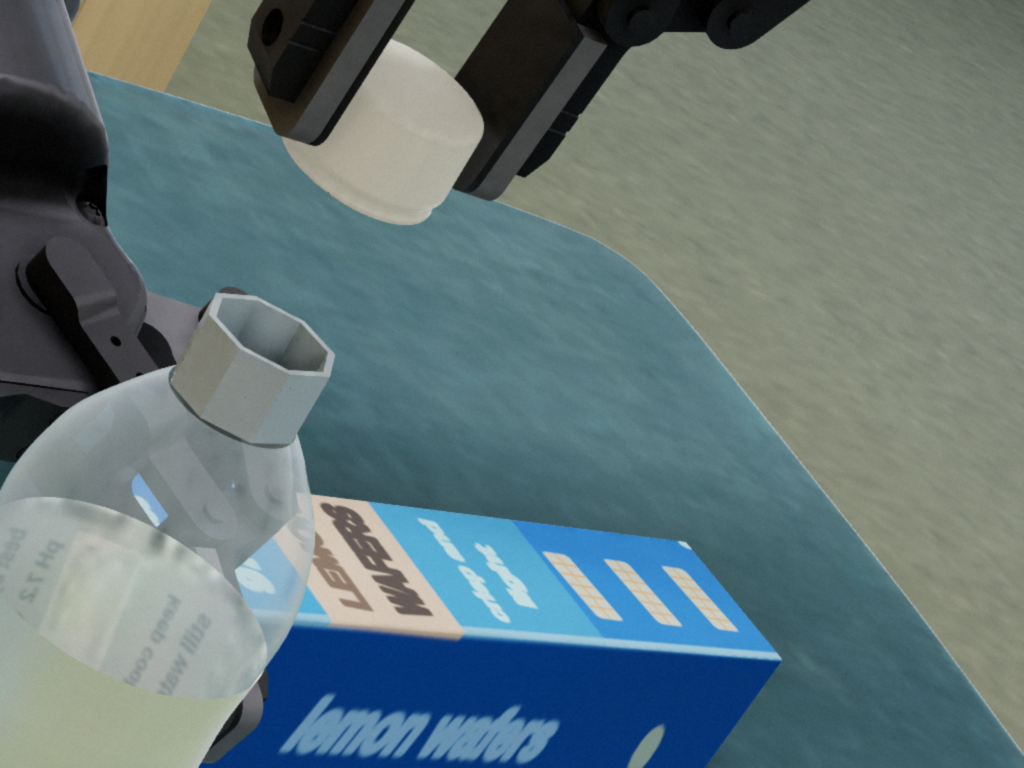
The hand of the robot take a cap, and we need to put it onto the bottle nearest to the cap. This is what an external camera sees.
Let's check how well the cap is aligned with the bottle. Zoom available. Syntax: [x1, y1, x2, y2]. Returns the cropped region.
[110, 0, 590, 480]
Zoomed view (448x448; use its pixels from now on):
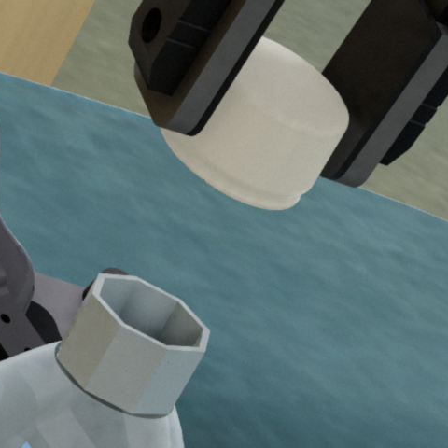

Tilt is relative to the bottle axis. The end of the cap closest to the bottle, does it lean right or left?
It leans left.

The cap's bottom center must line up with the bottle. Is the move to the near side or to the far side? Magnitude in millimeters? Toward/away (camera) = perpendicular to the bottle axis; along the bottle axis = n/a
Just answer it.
near side, 2.1 mm

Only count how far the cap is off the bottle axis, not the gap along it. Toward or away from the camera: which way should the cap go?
Toward the camera

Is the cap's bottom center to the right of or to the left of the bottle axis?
left

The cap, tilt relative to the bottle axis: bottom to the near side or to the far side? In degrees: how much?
far side, 4 degrees
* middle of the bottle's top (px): (152, 312)
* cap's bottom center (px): (229, 157)
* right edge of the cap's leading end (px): (297, 201)
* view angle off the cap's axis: 66 degrees
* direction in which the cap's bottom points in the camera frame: [-0.52, 0.73, 0.44]
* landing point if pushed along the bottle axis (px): (146, 304)
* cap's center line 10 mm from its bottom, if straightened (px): (254, 113)
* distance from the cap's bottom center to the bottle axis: 2.6 mm
